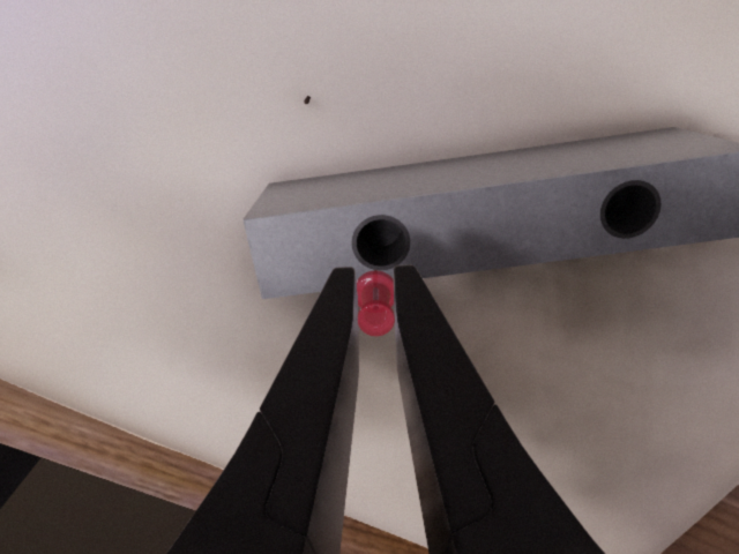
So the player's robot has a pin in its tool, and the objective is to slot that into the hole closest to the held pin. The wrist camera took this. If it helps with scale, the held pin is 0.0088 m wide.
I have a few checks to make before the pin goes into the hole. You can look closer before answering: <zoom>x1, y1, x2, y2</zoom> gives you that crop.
<zoom>310, 170, 480, 340</zoom>
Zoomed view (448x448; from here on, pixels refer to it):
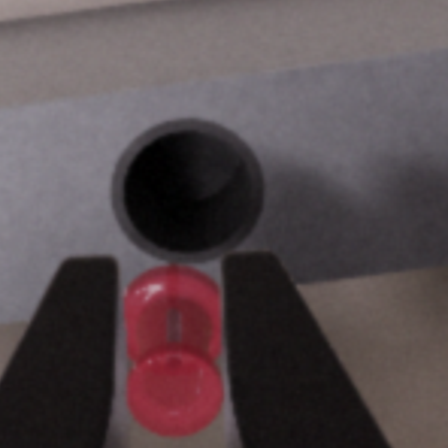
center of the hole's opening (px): x=187, y=193
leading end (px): x=172, y=258
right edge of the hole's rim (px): x=252, y=188
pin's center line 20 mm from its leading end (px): x=174, y=366
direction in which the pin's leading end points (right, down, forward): [0.00, -0.40, 0.92]
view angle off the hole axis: 19°
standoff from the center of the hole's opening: 15 mm
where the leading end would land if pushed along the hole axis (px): x=169, y=201
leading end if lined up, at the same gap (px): x=192, y=250
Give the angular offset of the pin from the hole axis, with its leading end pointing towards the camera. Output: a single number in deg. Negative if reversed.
1
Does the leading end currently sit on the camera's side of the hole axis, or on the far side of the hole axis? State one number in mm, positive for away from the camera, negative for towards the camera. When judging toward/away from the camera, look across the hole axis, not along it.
1
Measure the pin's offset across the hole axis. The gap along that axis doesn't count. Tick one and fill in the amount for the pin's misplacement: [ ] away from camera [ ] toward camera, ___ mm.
Away from camera, 1 mm
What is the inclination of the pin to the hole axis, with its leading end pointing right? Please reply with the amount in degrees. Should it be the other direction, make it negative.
1
